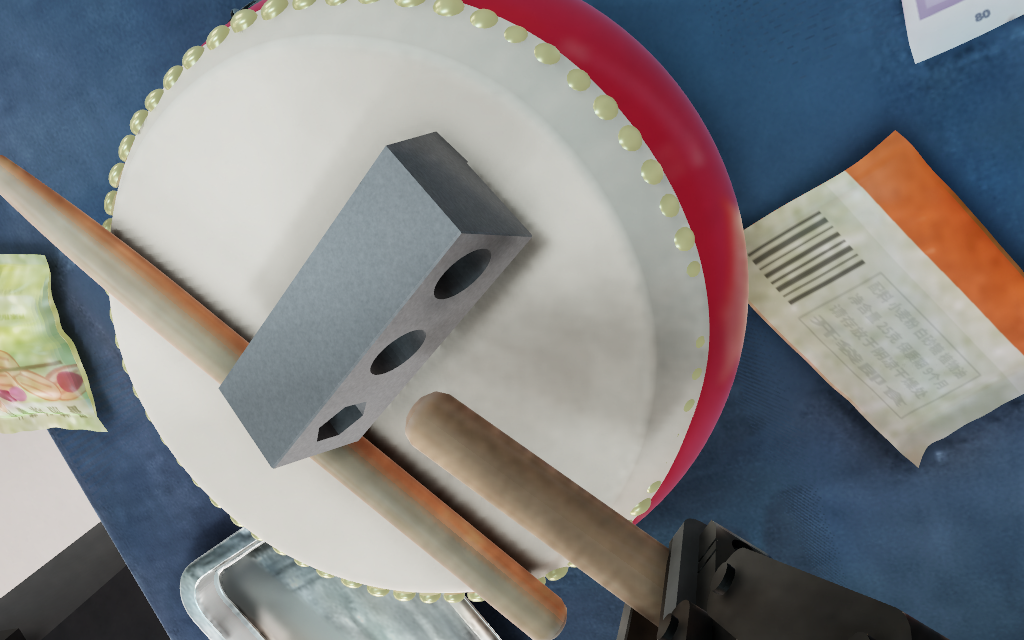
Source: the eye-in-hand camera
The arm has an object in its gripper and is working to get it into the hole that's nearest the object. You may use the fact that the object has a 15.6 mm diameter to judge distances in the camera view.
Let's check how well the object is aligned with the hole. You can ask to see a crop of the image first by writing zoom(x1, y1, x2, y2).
zoom(260, 300, 600, 640)
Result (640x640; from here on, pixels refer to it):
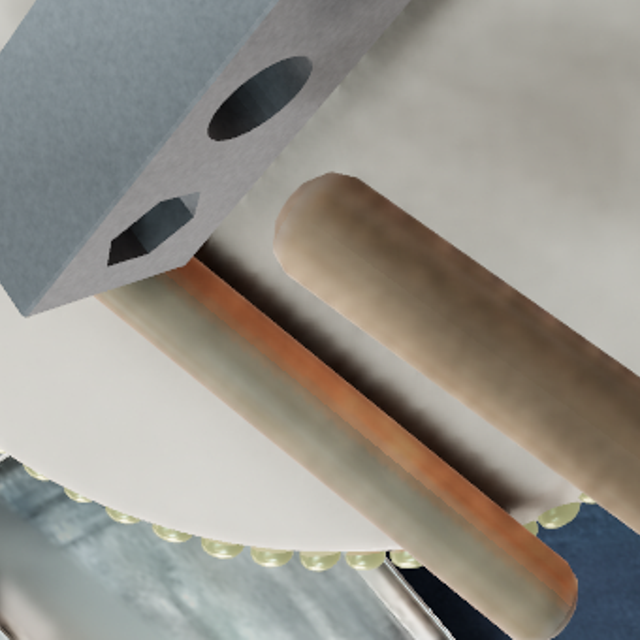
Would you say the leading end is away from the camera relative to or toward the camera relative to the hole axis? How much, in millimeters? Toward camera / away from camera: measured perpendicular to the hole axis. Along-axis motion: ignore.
Toward, 2.5 mm
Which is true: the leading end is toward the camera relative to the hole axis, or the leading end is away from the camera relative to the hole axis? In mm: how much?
Toward, 2.5 mm
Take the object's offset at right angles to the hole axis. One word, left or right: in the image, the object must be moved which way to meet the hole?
right
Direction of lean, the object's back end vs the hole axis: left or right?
Right
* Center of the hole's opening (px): (261, 98)
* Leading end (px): (293, 205)
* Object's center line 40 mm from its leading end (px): (540, 383)
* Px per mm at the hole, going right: 7.3
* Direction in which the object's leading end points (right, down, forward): [-0.81, -0.53, 0.23]
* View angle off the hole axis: 69.6 degrees
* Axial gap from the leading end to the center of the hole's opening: 15.7 mm
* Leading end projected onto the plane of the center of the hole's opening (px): (226, 117)
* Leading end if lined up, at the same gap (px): (327, 184)
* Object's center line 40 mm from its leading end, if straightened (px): (480, 449)
